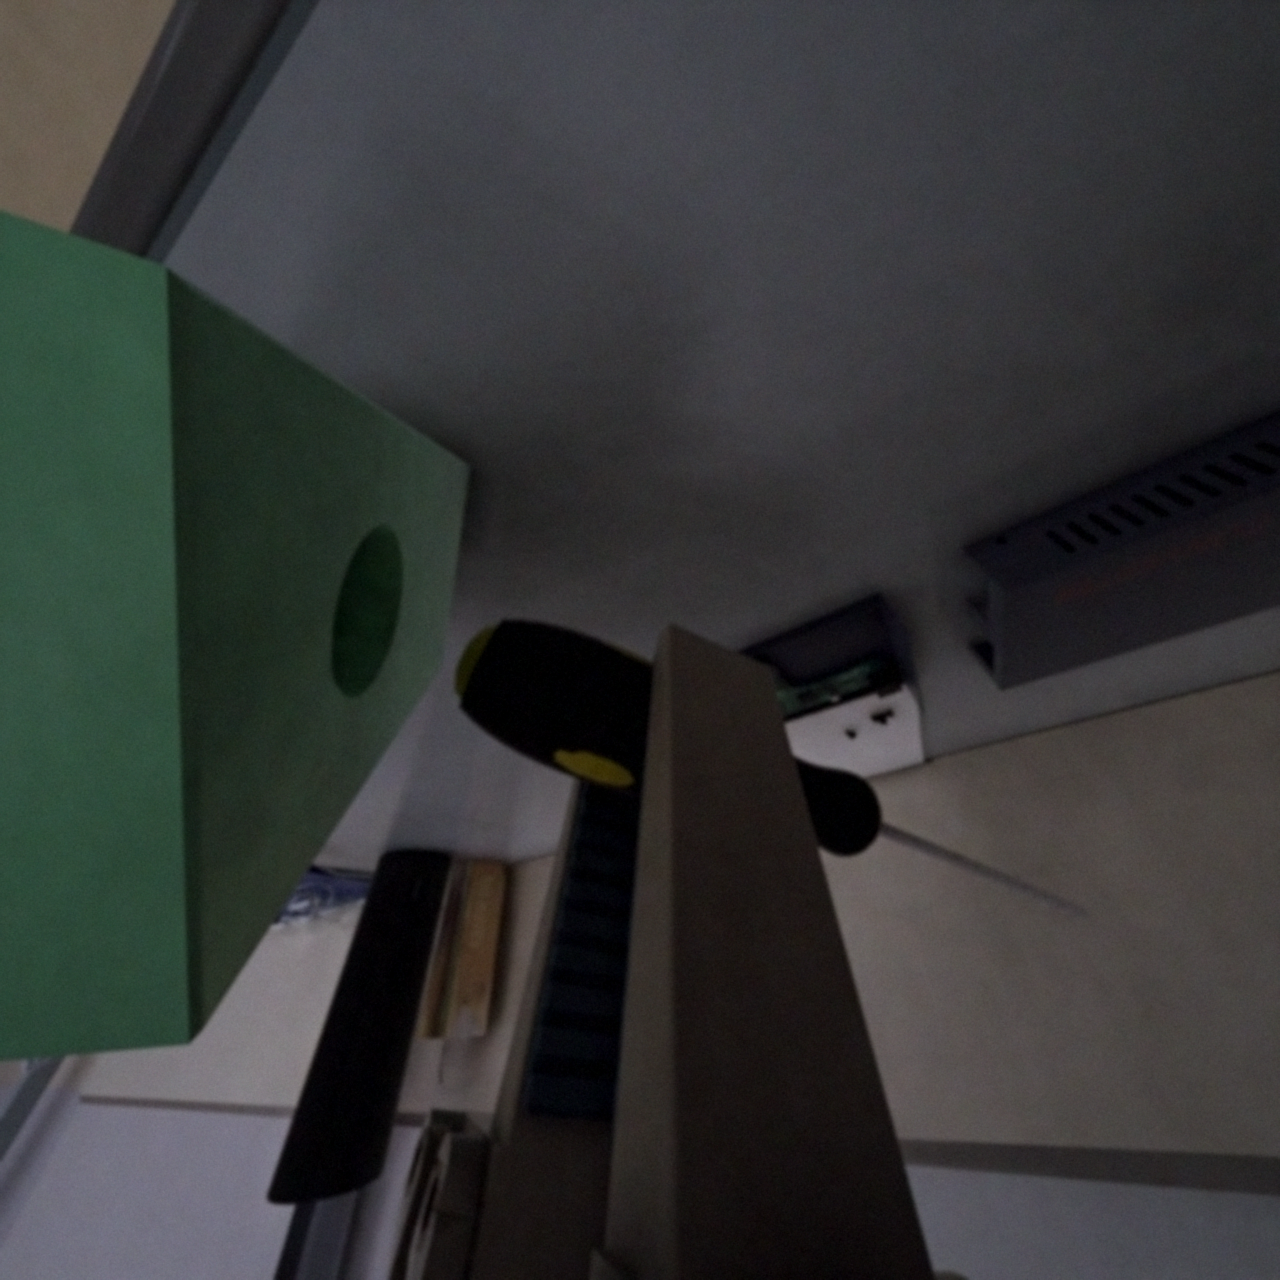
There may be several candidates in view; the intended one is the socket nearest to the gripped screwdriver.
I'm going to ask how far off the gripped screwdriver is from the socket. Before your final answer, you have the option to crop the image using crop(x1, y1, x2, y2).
crop(240, 410, 800, 970)
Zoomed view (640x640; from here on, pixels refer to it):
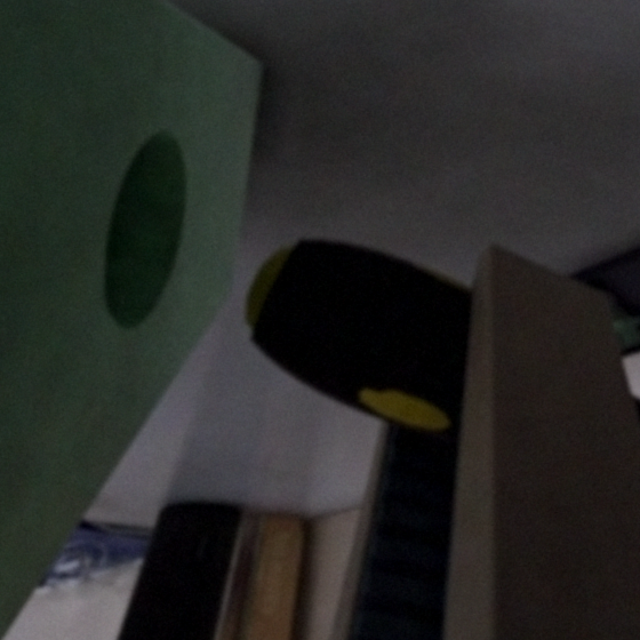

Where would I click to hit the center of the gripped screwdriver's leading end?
x=254, y=279

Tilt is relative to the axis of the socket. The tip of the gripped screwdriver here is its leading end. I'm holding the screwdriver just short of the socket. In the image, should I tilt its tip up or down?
Down

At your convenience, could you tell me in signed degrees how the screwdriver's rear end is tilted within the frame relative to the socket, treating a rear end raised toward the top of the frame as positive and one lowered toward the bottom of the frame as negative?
-15°

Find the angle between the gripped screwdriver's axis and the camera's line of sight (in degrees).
82°

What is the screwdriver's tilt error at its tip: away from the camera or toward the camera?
The tip is off by 2° away from the camera.

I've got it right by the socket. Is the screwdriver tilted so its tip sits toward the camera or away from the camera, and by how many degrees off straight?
Tip away from the camera, 2°

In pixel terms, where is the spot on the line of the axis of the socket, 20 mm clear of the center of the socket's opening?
x=306, y=257

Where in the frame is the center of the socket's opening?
x=152, y=230

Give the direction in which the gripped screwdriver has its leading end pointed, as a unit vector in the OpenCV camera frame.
[-0.88, -0.42, -0.22]

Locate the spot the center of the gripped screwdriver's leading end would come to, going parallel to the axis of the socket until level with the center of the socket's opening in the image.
x=144, y=262

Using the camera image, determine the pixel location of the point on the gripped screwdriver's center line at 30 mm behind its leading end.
x=442, y=357
